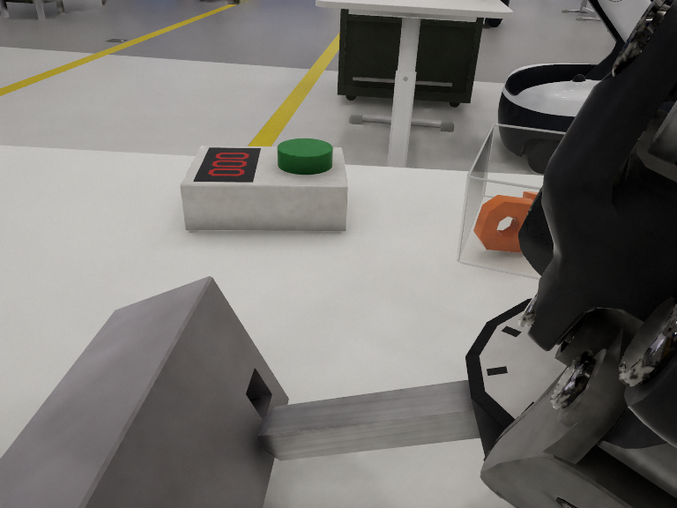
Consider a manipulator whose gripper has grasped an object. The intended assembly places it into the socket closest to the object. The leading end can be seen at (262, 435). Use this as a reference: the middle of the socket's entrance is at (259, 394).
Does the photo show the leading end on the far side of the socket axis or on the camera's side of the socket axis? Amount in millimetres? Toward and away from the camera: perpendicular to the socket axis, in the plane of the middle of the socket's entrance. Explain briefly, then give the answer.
Leading end at (262, 435), socket at (259, 394)
Gap along the axis ≈ 0.5 mm
Pushed straight in, it lands at (260, 435)
Its miss has a component of 8.0 px towards the camera
Scale that way ≈ 1.99 px/mm
Offset = 8.0 / 1.99 = 4.0 mm
=> camera's side, 4.0 mm

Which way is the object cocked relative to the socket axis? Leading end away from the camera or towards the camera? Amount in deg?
towards, 4 deg

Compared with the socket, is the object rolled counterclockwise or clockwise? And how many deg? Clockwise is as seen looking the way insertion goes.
counterclockwise, 3 deg

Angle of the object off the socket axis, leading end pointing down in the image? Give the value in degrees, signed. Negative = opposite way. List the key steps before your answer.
Leading end at (262, 435)
50 mm back along its center line: (475, 408)
If it were straight, that would be at (467, 382)
The difference has a component of 28.5 px down in the image
At about 4.88 px/mm, that's 28.5 / 4.88 = 5.8 mm
Its rear end leans asin(5.8 / 50) = 7° that way, so its leading end points up in the image
=> -7

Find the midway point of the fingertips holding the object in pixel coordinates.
(561, 412)

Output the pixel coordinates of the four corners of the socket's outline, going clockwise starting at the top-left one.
(254, 367), (272, 394), (264, 422), (245, 394)

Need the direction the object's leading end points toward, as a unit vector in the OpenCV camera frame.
[-0.95, 0.19, 0.23]
